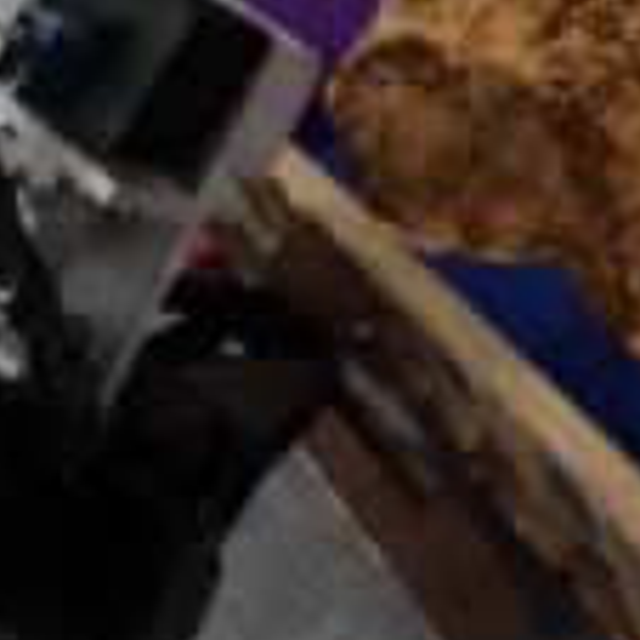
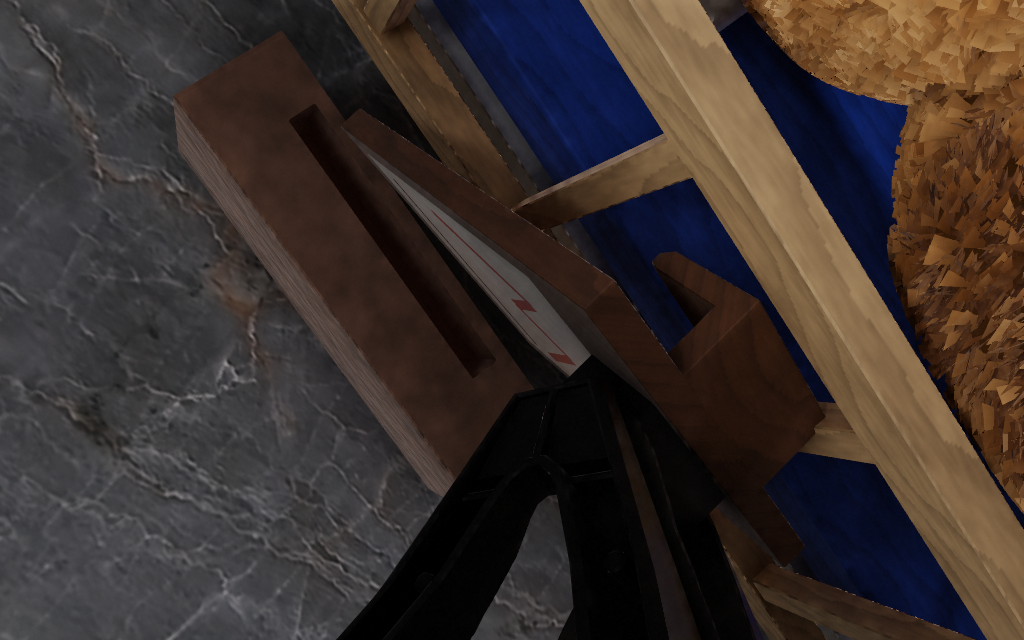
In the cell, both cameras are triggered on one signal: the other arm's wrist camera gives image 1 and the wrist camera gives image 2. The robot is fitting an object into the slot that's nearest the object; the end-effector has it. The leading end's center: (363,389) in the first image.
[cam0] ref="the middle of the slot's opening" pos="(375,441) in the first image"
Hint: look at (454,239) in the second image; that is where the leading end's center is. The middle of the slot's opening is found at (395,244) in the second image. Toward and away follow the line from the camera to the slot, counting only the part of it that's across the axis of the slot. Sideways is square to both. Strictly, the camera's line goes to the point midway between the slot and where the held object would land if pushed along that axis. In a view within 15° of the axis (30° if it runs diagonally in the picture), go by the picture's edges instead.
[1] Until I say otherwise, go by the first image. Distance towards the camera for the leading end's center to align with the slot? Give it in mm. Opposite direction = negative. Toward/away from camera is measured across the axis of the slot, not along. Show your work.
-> The first image: leading end at (363,389), slot at (375,441)
The second image: leading end at (454,239), slot at (395,244)
Let g be the gap along the axis, d the offset away from the first image's camera, and s the offset to the right in the first image
s ≈ 5.3 mm
In the first image it looks 15.8 mm out along the axis: 0.73 g + 0.69 d - 0.01 s = 15.8
In the second image it looks 5.1 mm across the axis (down is positive): -1.0 d + 0.01 s = 5.1
Solving: g = 26.5 mm, d = -5.0 mm
=> -5.0

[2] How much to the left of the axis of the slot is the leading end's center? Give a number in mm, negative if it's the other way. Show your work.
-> Leading end at (363,389), slot at (375,441)
Gap along the axis ≈ 26.5 mm
Pushed straight in, it lands at (394,442)
Its miss has a component of 16.0 px to the right
Scale that way ≈ 3.06 px/mm
Offset = 16.0 / 3.06 = 5.2 mm
=> -5.2

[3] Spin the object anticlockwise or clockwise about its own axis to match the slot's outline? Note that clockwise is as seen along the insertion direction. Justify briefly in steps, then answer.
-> Across its leading end, its midline runs from (358,395) to (368,382)
Matched to the slot, that would run from (357,393) to (370,384)
So it's rolled about 11° anticlockwise
=> Clockwise

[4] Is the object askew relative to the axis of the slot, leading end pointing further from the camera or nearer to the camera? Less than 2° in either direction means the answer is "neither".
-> Further
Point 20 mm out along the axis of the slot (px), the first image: (351,401)
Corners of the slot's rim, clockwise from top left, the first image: (320,391), (337,379), (436,497), (417,510)
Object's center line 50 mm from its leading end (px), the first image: (328,338)
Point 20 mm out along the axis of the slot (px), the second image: (414,233)
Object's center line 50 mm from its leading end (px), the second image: (585,344)
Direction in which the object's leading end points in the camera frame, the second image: [-0.48, -0.41, 0.78]
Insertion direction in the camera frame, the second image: [-0.31, 0.03, 0.95]
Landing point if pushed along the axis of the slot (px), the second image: (425,252)
